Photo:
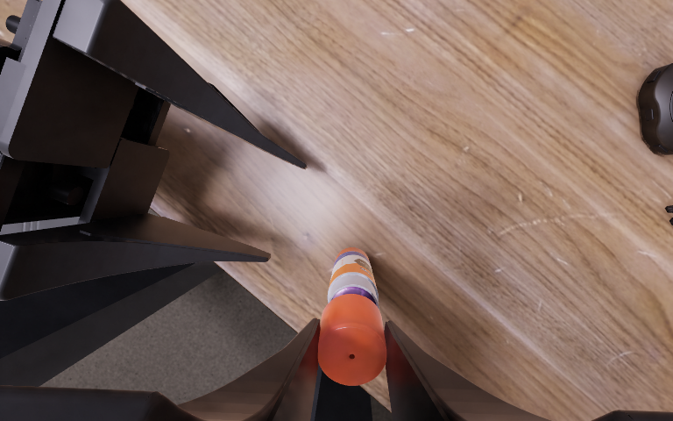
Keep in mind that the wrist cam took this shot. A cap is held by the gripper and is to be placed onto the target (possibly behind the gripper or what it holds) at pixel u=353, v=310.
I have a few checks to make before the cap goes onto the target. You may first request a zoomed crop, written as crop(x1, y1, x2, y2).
crop(290, 230, 420, 360)
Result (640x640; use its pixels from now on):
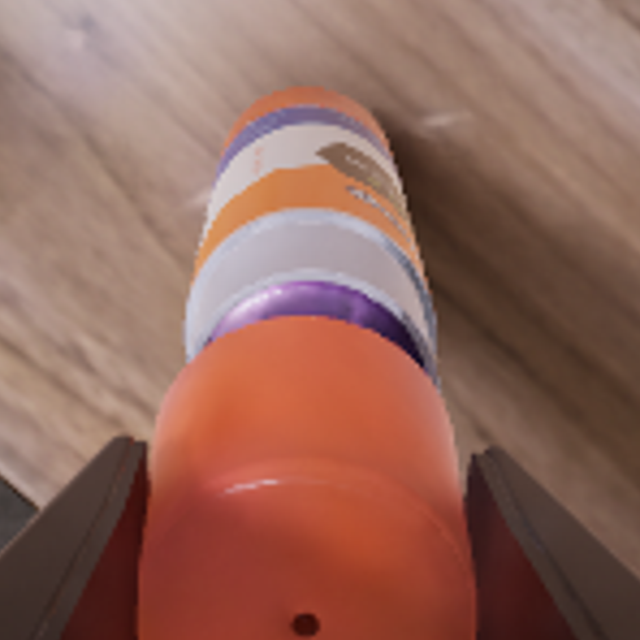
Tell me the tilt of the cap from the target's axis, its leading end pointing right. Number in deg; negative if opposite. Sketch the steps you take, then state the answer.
Leading end at [303, 454]
20 mm back along its center line: [305, 588]
If it were straight, that would be at [304, 555]
The difference has a component of 0.3 px right
At about 12.82 px/mm, that's 0.3 / 12.82 = 0.0 mm
Its tail end leans asin(0.0 / 20) = 0° that way
Answer: 0
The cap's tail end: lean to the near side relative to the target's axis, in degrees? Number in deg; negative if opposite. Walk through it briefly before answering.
Leading end at [303, 454]
20 mm back along its center line: [305, 588]
If it were straight, that would be at [304, 555]
The difference has a component of 33.6 px to the far side
At about 12.45 px/mm, that's 33.6 / 12.45 = 2.7 mm
Its tail end leans asin(2.7 / 20) = 8° that way, so its leading end points to the near side
Answer: -8
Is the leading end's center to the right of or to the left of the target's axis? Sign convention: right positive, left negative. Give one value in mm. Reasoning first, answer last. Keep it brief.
Leading end at [303, 454], target at [311, 397]
Gap along the axis ≈ 9.3 mm
Pushed straight on, it lands at [302, 416]
Its miss has a component of 8.9 px left
Scale that way ≈ 10.5 px/mm
Offset = 8.9 / 10.5 = 0.8 mm
Answer: -0.8
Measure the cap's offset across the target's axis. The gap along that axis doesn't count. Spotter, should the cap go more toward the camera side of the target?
Yes
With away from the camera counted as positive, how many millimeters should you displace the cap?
-1.8 mm
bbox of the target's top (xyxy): [182, 271, 440, 523]
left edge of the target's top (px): [181, 398]
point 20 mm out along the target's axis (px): [313, 483]
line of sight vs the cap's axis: 30°
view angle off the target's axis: 20°
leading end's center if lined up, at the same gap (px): [312, 434]
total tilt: 8°
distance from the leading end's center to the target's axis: 2.0 mm
